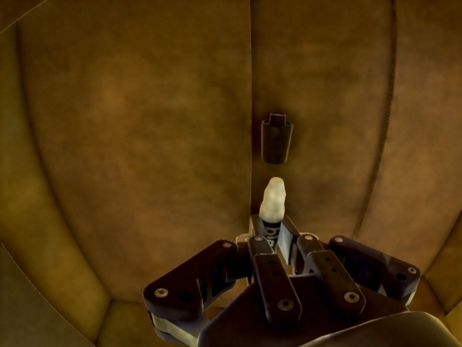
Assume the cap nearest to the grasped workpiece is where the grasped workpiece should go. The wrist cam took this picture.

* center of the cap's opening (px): [273, 159]
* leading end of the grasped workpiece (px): [277, 180]
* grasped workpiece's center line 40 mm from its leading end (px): [269, 227]
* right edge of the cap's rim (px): [285, 160]
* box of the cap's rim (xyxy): [261, 154, 285, 164]
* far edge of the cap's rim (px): [274, 154]
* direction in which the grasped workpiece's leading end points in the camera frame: [0.04, -0.89, -0.46]
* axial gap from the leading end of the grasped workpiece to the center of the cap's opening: 15.0 mm
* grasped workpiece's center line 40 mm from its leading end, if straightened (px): [270, 227]
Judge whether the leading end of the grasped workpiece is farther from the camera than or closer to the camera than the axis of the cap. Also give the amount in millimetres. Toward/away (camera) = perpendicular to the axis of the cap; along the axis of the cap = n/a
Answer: farther, 1.6 mm
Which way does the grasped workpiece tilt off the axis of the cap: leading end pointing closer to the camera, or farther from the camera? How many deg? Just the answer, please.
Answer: farther, 1 deg
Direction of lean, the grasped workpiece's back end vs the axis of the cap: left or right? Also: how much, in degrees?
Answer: left, 1 deg
